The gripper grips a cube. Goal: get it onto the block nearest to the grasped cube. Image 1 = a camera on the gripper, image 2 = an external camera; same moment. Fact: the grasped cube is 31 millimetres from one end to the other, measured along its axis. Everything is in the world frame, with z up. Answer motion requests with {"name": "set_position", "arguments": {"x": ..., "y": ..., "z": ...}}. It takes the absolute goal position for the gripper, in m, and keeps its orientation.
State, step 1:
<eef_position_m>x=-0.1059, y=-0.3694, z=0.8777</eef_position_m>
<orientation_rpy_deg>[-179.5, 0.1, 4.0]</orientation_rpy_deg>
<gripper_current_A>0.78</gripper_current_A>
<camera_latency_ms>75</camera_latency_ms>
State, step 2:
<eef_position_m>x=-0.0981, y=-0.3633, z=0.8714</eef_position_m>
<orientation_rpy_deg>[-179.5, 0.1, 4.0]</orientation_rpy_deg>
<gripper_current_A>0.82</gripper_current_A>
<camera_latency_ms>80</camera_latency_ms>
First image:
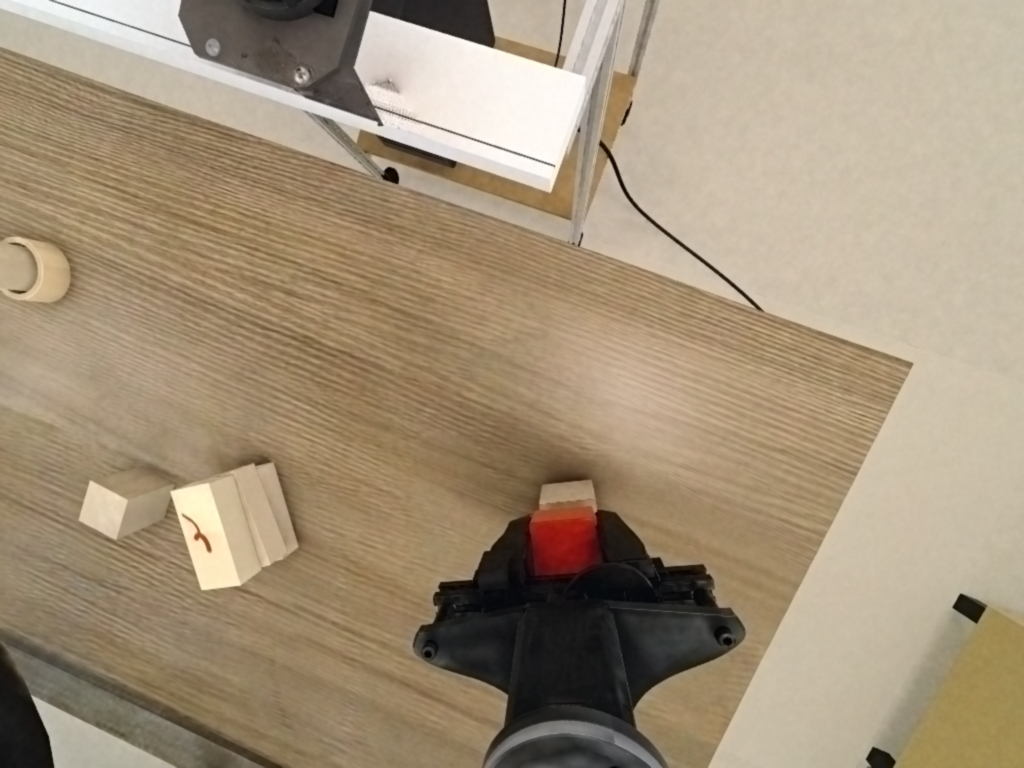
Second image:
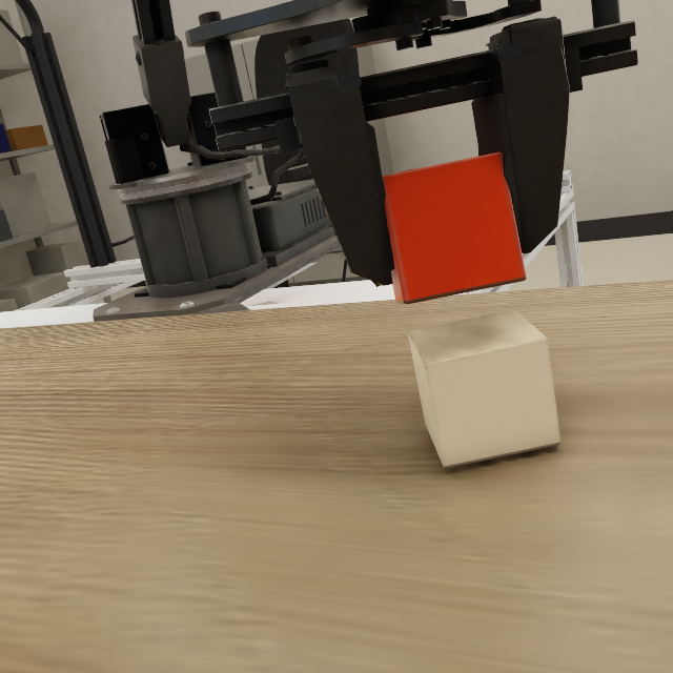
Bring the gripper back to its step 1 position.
{"name": "set_position", "arguments": {"x": -0.1059, "y": -0.3694, "z": 0.8777}}
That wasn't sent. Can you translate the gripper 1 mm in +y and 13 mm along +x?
{"name": "set_position", "arguments": {"x": -0.0851, "y": -0.3623, "z": 0.8714}}
